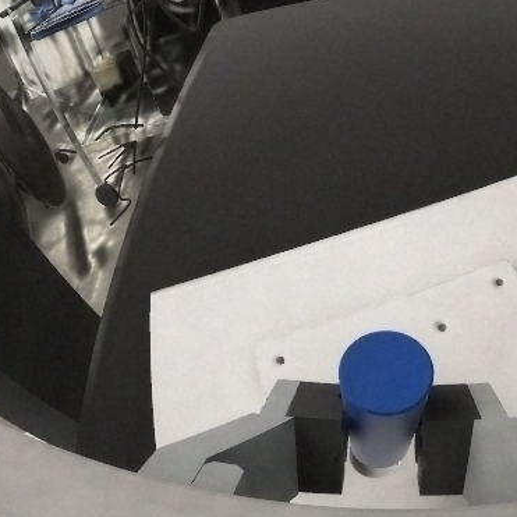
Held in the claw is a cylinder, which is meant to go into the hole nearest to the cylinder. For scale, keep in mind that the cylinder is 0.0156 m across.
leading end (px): (379, 440)
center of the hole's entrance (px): (375, 453)
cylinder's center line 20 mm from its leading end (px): (382, 420)
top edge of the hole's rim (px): (375, 429)
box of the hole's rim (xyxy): [349, 429, 401, 477]
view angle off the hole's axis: 13.3 degrees
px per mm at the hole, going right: 3.1
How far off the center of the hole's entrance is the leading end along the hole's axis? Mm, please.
Can't tell exactly from nearly end-on: about 18 to 34 mm. A side view would settle it.
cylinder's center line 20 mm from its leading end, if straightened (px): (372, 419)
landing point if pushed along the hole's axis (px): (387, 460)
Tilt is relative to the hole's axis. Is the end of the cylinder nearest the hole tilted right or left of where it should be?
left
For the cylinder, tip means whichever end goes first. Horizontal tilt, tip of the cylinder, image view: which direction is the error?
Left
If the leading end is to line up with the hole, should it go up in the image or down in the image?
up
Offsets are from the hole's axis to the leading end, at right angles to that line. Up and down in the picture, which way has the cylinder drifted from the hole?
Down
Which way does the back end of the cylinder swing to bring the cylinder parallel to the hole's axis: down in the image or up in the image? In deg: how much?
up, 0.4 degrees
